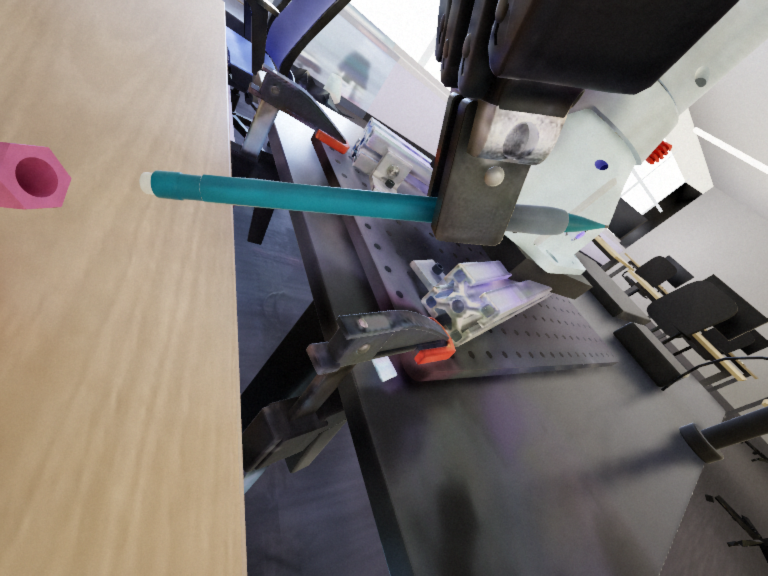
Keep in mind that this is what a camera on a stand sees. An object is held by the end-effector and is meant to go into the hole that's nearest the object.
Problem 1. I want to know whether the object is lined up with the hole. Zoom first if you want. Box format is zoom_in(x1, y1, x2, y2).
zoom_in(0, 20, 300, 320)
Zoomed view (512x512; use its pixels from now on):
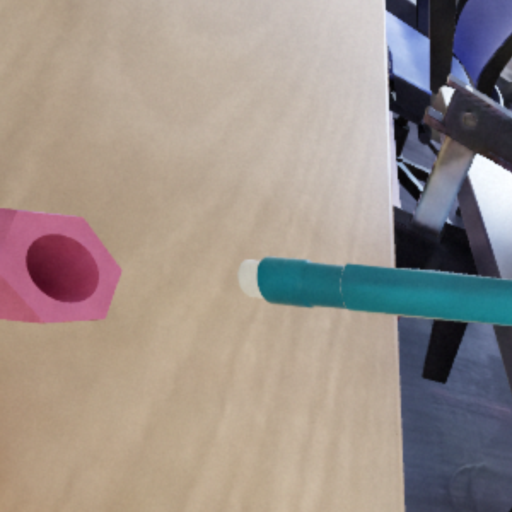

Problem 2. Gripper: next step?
Swing the object's tail end 8° toward the camera, pivoting on its leading end. Shift the object 1.5 mm down in the image. Then slide it straight in.

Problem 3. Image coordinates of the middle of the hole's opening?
(64, 269)

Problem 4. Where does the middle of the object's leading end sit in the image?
(247, 278)

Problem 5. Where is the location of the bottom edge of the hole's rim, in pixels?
(69, 303)

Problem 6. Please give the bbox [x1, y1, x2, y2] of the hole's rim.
[26, 234, 98, 303]

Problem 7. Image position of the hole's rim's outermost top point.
(59, 234)

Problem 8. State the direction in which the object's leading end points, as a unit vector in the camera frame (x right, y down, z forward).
[-0.99, -0.07, -0.11]

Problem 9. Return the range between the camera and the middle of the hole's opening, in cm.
14.8 cm

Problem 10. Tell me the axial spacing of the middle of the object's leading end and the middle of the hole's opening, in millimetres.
34.1 mm

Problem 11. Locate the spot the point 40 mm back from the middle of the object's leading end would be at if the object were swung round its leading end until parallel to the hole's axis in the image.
(471, 300)

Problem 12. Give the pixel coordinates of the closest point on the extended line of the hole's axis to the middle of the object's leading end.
(249, 287)

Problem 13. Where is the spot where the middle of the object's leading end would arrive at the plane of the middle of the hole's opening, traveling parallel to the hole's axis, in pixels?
(61, 259)
